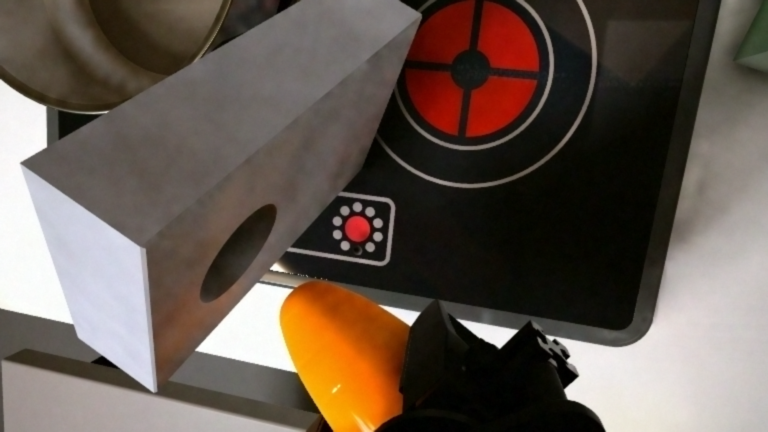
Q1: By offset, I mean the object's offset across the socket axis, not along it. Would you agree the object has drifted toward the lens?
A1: No
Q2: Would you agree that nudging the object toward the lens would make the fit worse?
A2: No
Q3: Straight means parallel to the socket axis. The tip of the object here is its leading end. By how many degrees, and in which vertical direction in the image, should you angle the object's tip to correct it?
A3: 11° down
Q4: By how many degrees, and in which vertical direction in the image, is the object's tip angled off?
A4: 11° up
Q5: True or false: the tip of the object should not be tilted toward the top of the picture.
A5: True
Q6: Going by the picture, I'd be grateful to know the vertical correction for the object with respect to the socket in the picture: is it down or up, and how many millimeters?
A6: Up, 1 mm
